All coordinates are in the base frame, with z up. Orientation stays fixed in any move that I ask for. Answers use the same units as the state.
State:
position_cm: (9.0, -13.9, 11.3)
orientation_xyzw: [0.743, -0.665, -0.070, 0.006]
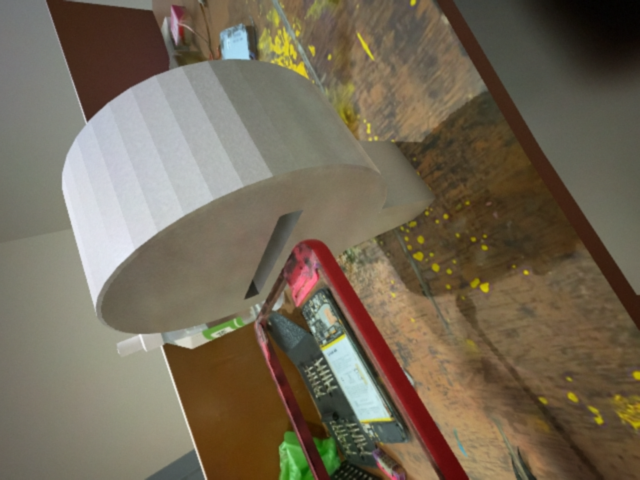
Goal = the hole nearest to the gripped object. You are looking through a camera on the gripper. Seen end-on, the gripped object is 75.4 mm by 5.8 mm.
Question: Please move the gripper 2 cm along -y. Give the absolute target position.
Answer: (9.0, -15.9, 11.3)
